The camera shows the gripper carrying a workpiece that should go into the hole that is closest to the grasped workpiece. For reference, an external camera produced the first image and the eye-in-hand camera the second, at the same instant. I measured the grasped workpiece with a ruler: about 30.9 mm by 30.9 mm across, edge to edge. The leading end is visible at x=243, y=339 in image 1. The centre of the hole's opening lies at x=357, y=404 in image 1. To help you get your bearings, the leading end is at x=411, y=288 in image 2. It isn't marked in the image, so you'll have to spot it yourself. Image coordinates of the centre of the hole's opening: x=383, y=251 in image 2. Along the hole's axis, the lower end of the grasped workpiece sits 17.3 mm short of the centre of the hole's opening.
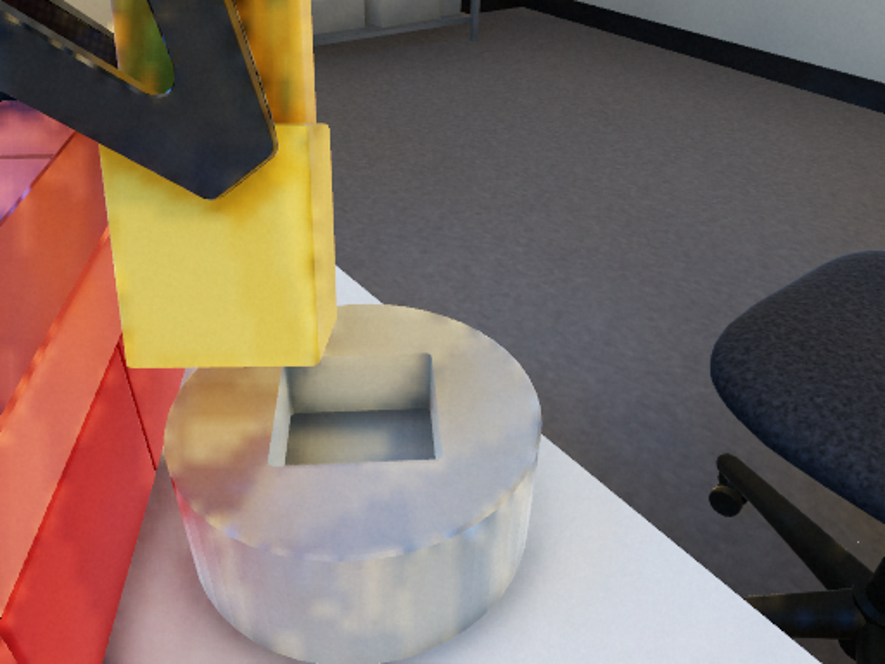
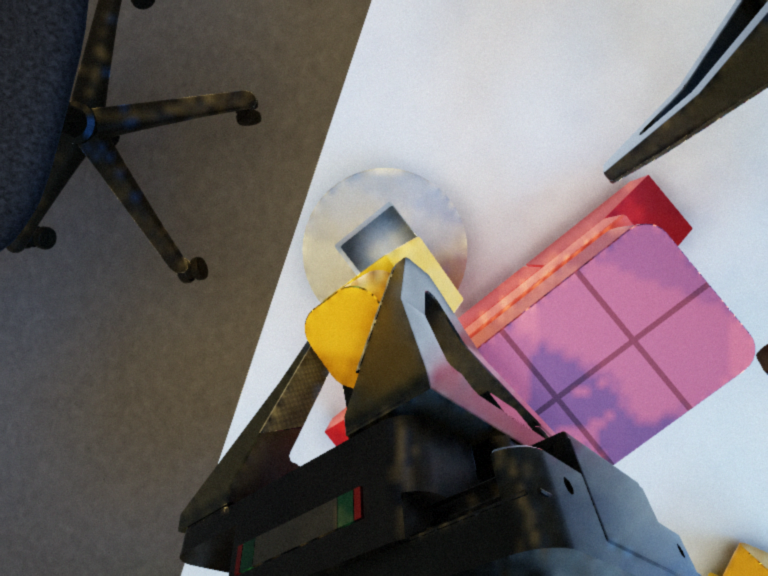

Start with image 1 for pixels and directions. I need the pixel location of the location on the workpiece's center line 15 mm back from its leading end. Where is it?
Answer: x=237, y=257
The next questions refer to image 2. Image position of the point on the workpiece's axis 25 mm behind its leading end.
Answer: x=390, y=306
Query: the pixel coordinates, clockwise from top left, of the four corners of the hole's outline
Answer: x=333, y=245, x=389, y=200, x=434, y=258, x=377, y=302
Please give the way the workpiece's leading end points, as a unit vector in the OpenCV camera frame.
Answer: [0.35, -0.26, 0.90]
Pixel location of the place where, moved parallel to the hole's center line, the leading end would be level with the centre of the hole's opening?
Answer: x=412, y=285
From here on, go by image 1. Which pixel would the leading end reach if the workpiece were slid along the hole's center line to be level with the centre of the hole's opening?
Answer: x=255, y=411
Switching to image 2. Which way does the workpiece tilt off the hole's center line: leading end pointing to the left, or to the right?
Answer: right
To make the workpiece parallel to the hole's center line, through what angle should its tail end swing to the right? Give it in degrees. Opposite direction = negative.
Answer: 15.7
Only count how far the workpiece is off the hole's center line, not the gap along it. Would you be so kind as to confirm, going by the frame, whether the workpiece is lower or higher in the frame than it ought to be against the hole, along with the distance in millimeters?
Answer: Lower, 15 mm
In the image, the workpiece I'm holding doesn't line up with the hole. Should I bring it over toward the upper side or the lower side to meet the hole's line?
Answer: upper
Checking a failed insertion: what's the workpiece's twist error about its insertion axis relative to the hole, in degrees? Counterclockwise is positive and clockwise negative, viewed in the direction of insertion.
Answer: -2.7°
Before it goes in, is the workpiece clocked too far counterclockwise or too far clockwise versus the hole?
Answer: clockwise
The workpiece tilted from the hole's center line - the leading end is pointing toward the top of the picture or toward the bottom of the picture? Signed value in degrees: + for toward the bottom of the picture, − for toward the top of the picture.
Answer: -11.7
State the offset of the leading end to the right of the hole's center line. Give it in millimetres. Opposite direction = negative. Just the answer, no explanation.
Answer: 13
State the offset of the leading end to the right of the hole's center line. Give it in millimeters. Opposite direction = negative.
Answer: 13
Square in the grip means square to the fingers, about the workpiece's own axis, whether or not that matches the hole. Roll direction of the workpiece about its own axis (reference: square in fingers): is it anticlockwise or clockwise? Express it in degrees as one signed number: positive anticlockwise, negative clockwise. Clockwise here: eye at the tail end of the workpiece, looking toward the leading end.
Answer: -0.9
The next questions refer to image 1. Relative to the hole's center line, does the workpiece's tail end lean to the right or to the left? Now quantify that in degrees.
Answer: 3.1° right
